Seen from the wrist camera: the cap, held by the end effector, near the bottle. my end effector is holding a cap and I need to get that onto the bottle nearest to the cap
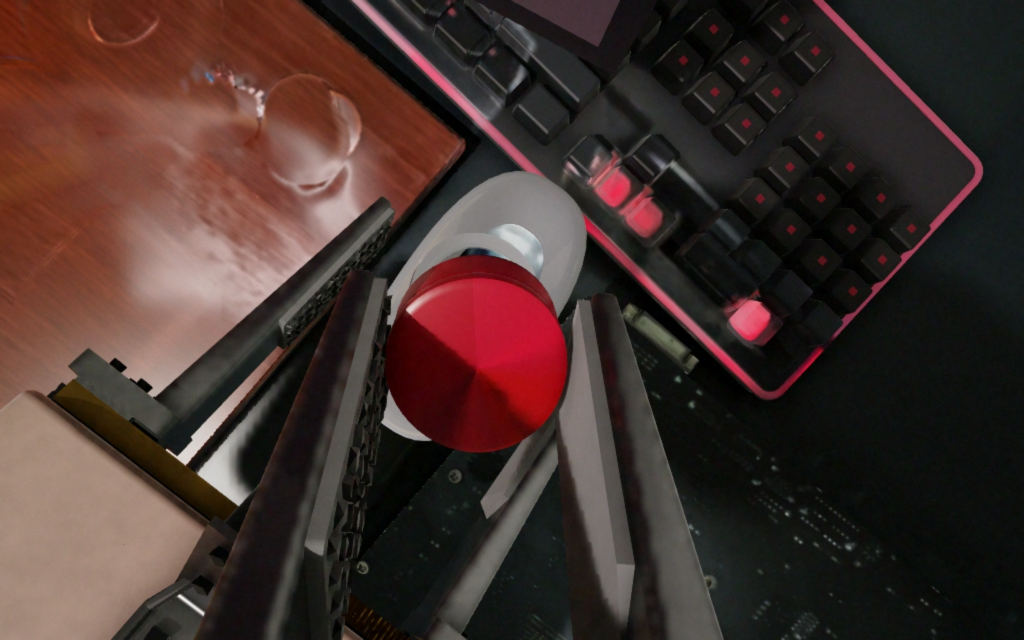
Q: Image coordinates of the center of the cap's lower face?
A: [477, 336]

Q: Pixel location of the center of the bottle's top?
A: [475, 297]

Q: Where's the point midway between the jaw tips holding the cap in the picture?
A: [477, 344]

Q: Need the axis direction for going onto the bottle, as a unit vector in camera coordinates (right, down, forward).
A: [-0.06, 0.01, 1.00]

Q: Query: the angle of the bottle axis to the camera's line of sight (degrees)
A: 2.3°

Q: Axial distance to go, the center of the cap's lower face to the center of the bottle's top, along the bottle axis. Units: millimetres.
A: Hard to tell from nearly end-on: roughly 2 to 16 mm. A look from the side would help.

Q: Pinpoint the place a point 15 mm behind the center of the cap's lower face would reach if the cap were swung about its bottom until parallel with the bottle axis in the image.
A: [478, 337]

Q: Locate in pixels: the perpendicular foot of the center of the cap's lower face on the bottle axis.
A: [475, 295]

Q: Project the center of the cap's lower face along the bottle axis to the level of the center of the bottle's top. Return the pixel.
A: [477, 335]

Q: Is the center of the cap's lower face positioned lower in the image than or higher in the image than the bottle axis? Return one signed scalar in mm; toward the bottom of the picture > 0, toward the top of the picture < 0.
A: 7.4

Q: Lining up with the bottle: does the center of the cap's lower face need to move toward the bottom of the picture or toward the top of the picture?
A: up

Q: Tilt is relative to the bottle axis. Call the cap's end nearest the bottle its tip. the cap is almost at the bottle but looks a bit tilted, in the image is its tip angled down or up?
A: its tip is angled up.
